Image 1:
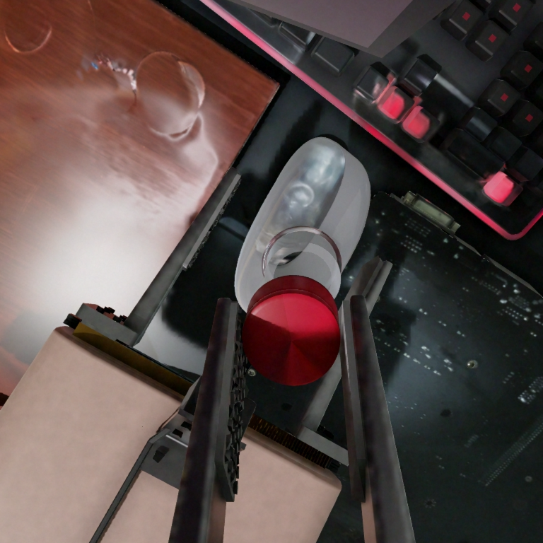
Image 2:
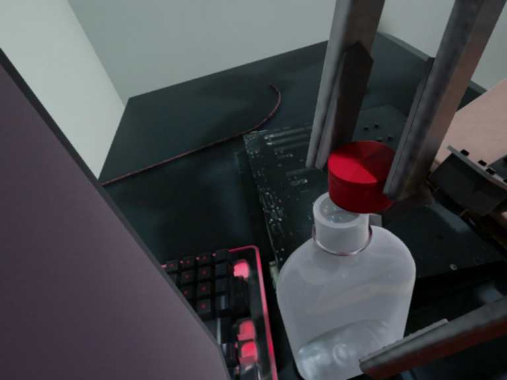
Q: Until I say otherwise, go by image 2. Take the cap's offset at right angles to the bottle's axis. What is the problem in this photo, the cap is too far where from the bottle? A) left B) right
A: B

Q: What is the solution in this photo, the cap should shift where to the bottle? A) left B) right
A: A

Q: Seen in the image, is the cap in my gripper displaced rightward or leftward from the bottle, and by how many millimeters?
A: Rightward, 9.8 mm

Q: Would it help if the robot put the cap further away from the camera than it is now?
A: No

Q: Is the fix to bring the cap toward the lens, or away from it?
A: Toward the lens, 8.6 mm.

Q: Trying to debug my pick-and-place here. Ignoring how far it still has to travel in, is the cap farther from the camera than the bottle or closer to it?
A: Farther
